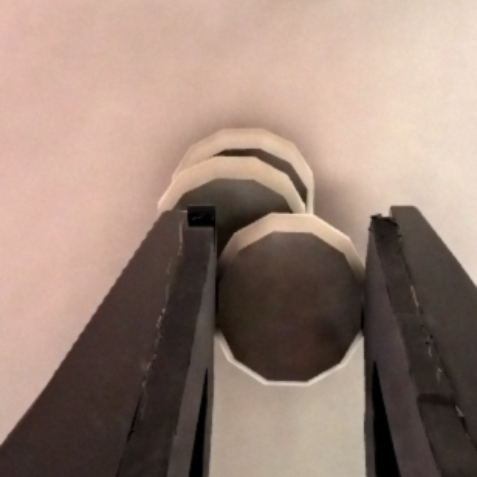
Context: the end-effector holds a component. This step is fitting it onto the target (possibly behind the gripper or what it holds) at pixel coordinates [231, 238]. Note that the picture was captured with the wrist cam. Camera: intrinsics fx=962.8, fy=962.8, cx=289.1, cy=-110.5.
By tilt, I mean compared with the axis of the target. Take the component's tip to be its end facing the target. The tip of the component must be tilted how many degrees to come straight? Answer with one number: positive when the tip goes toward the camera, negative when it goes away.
+22°
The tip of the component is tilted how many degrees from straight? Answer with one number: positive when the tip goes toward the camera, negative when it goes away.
-22°
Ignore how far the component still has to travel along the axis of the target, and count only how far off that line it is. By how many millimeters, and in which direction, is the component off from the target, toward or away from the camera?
2.8 mm away from the camera
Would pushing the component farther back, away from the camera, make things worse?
Yes
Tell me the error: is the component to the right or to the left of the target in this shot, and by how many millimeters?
To the right, 5.8 millimeters
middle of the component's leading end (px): [289, 291]
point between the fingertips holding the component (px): [290, 259]
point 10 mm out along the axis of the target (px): [231, 303]
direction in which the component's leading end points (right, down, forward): [-0.01, 0.11, 0.99]
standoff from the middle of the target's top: 5.4 mm
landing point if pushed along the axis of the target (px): [286, 257]
